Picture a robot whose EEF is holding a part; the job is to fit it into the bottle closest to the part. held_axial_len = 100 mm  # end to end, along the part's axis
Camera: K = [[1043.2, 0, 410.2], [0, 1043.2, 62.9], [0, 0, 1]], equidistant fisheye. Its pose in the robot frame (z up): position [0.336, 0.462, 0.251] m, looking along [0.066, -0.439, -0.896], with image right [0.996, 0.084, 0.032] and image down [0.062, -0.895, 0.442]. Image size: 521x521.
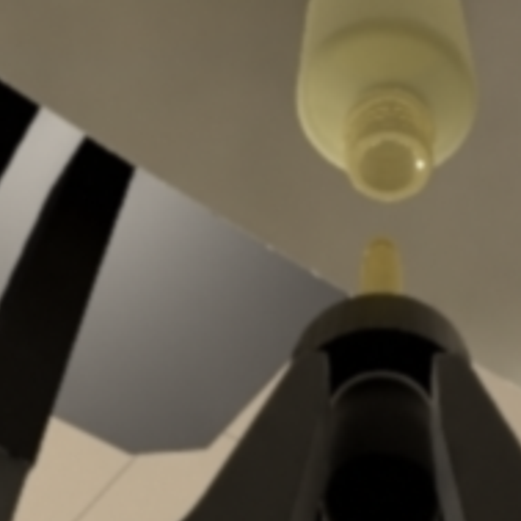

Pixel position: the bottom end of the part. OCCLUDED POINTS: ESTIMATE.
[381, 248]
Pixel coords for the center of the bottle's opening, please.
[389, 166]
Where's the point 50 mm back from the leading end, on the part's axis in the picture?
[381, 345]
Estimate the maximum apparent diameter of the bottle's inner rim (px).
57 px
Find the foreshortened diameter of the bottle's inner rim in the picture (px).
48 px
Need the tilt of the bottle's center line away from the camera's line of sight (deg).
32°
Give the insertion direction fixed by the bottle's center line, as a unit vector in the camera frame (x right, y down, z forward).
[-0.03, -0.44, 0.90]
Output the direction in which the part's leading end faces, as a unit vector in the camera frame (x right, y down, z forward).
[-0.03, -0.10, 1.00]
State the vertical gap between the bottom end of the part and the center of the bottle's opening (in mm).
19.5 mm
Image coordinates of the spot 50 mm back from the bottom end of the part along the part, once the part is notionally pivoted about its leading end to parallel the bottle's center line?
[384, 449]
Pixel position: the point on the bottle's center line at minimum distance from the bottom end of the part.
[390, 223]
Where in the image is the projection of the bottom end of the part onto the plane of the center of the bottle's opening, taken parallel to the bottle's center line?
[380, 190]
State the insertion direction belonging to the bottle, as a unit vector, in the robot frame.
[0.00, 0.00, -1.00]
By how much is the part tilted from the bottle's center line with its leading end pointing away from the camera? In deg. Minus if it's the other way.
21
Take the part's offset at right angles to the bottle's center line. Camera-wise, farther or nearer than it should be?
Farther
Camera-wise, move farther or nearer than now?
Nearer
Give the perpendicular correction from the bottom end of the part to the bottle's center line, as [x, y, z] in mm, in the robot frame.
[1.3, 5.8, 0.0]
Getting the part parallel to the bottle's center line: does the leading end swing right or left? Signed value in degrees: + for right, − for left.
0
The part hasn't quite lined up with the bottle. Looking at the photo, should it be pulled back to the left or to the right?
It should be pulled back to the right.
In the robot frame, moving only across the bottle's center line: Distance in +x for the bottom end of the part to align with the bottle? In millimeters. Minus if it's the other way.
1.3
